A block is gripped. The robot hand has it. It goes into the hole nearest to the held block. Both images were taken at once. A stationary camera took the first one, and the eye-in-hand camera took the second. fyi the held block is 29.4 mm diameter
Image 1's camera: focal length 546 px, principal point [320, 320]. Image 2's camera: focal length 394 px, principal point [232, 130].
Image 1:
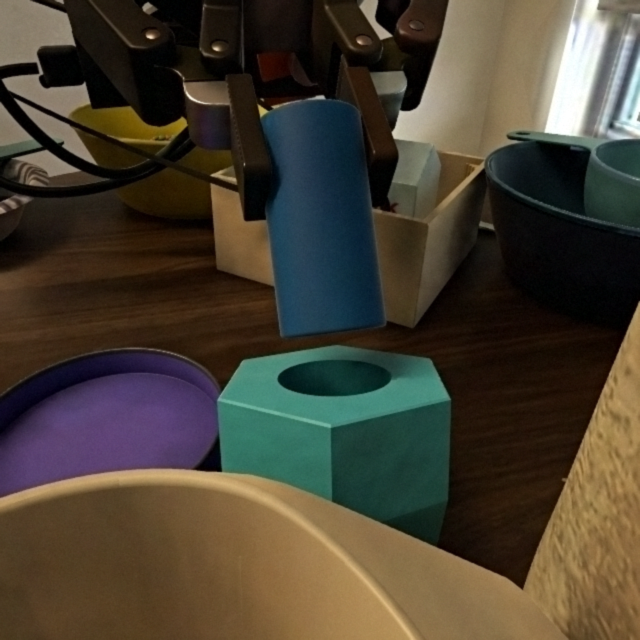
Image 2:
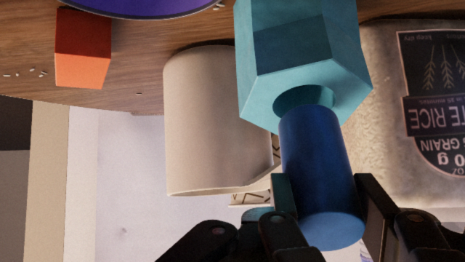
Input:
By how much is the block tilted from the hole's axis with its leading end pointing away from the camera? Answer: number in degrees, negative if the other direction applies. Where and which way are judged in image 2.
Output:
14
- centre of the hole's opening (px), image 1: [334, 376]
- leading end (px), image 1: [333, 332]
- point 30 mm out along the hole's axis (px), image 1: [332, 270]
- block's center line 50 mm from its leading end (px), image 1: [311, 153]
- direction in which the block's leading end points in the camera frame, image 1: [0.12, 0.99, -0.01]
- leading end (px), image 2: [307, 125]
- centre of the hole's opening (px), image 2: [304, 104]
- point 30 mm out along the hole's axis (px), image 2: [313, 156]
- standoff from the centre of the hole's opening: 12.8 mm
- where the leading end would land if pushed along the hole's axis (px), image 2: [304, 104]
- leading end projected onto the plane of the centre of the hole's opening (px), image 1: [334, 376]
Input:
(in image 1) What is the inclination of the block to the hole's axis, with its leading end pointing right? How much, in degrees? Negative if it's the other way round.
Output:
6
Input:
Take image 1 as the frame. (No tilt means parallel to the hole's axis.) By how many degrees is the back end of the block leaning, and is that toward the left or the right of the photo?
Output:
6°, toward the left.
